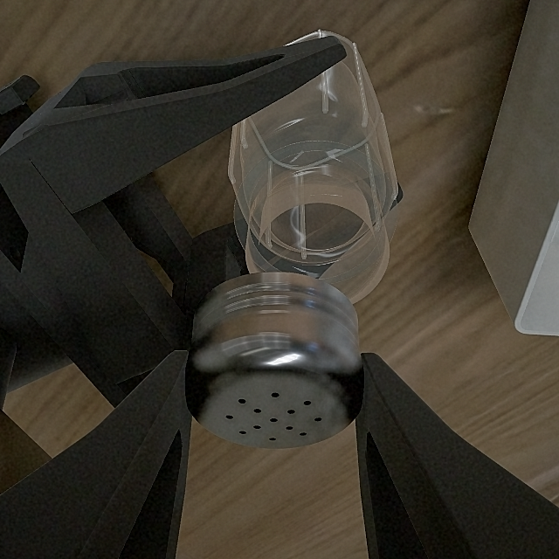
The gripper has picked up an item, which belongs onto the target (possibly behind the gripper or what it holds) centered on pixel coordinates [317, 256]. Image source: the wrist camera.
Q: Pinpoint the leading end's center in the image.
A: [275, 326]
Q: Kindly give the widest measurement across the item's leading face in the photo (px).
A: 164
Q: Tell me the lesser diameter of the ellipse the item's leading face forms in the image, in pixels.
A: 100
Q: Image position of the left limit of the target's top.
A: [244, 255]
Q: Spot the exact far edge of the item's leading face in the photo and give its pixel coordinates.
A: [277, 371]
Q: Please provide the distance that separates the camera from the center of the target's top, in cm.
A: 12.5 cm
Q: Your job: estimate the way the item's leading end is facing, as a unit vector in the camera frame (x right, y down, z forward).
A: [0.01, -0.74, 0.67]
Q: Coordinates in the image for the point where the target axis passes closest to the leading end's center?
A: [318, 285]
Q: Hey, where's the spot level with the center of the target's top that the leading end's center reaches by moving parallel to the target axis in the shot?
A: [277, 295]
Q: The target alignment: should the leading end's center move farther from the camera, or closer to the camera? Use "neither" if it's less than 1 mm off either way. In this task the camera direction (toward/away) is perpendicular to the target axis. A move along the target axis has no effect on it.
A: Closer
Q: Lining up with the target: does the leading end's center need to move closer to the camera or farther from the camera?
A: Closer
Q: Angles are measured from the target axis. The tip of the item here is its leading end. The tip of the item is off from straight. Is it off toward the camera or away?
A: toward
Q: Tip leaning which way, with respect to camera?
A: Toward the camera.
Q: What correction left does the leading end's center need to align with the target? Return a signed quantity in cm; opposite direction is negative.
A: -0.84
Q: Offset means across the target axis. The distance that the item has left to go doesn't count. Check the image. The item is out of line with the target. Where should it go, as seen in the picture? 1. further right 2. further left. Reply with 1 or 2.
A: 1
